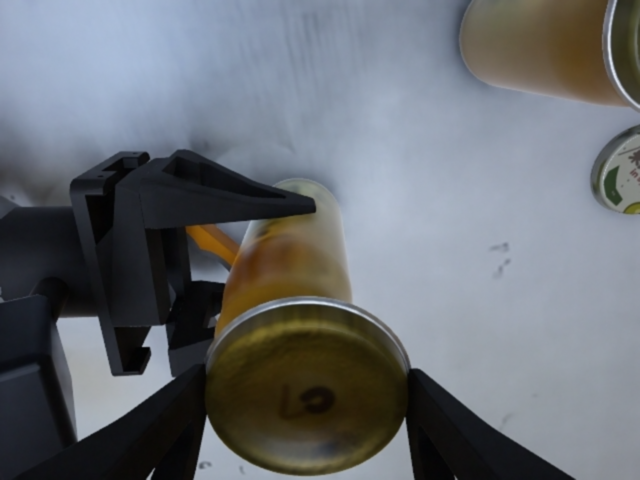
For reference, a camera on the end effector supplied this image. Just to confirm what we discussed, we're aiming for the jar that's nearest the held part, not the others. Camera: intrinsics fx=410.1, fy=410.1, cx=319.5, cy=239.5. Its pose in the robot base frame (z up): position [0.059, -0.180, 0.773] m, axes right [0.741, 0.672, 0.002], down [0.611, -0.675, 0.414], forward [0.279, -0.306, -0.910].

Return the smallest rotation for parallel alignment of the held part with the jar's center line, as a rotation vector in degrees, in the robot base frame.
[2, 0, 0]
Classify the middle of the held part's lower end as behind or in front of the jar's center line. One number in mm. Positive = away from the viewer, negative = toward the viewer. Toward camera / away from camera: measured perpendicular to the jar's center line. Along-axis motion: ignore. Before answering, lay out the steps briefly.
Leading end at (307, 382), jar at (282, 351)
Gap along the axis ≈ 30.8 mm
Pushed straight on, it lands at (309, 318)
Its miss has a component of 34.6 px toward the viewer
Scale that way ≈ 2.25 px/mm
Offset = 34.6 / 2.25 = 15.4 mm
Final answer: -15.4
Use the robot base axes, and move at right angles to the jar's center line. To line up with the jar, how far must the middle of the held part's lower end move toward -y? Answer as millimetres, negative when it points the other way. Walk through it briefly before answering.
Move to the right ≈ -8.8 mm, along [0.80, 0.60, 0.00]
Move away from the viewer ≈ 15.4 mm, along [0.60, -0.80, 0.00]
y: -8.8 × 0.6 + 15.4 × -0.8 = -17.6 mm
Final answer: 17.6
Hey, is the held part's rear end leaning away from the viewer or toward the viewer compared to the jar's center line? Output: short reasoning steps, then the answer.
Leading end at (307, 382)
10 mm back along its center line: (306, 409)
If it were straight, that would be at (306, 409)
The difference has a component of 0.7 px toward the viewer
At about 2.81 px/mm, that's 0.7 / 2.81 = 0.2 mm
Its rear end leans asin(0.2 / 10) = 1° that way, so its leading end points away from the viewer
Final answer: Toward
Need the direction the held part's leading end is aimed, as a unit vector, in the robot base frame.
[0.01, -0.03, -1.00]
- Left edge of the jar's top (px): (216, 346)
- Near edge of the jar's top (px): (286, 295)
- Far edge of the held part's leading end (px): (299, 455)
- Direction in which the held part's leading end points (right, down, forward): [-0.01, -0.39, 0.92]
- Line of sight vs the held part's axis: 42°
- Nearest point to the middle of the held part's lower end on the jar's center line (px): (273, 419)
